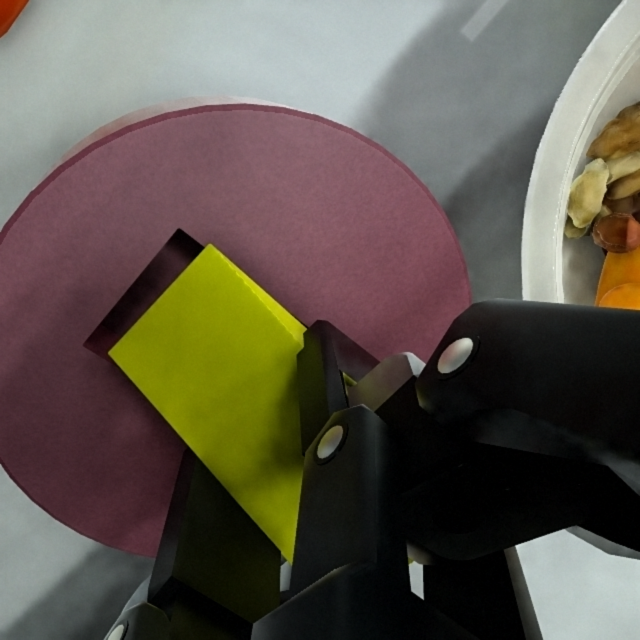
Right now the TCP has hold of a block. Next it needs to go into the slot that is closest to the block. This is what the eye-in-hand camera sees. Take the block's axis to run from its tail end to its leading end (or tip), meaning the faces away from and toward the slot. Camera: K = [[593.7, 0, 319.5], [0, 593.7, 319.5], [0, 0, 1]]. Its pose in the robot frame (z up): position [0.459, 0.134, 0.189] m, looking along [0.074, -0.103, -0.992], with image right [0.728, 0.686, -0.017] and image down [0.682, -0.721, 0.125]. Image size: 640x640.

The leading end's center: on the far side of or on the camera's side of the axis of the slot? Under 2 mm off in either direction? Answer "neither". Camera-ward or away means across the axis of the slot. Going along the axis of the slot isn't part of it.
neither

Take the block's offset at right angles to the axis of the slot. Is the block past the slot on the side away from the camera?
Yes

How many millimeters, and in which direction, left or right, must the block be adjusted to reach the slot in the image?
3 mm, left

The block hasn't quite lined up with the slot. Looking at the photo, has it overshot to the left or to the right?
It has overshot to the right.

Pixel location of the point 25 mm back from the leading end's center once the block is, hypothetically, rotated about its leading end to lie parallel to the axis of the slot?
(309, 473)

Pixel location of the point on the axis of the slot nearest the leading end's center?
(259, 398)

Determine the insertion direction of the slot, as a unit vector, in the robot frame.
[-0.40, 0.00, -0.92]

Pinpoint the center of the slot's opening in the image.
(248, 369)

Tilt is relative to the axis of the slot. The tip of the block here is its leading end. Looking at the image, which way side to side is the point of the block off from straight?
Right

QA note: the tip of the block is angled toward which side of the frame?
Right

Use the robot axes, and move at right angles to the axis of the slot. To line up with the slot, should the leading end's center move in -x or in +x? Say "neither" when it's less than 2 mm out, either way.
-x

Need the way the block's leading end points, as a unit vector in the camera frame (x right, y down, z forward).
[-0.06, -0.38, 0.92]

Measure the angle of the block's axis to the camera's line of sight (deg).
30°

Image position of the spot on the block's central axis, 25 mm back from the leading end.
(275, 475)

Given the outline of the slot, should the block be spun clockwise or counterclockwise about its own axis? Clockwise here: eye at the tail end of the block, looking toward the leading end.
counterclockwise

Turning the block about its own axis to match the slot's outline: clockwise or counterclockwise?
counterclockwise

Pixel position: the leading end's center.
(277, 397)

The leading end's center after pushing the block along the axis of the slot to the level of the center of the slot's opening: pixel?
(264, 368)

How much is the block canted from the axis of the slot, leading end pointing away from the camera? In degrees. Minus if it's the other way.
+5

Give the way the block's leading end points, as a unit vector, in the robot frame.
[-0.23, 0.14, -0.96]

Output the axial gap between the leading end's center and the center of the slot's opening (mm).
13 mm

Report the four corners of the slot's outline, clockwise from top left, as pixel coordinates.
(179, 227), (387, 388), (302, 479), (80, 345)
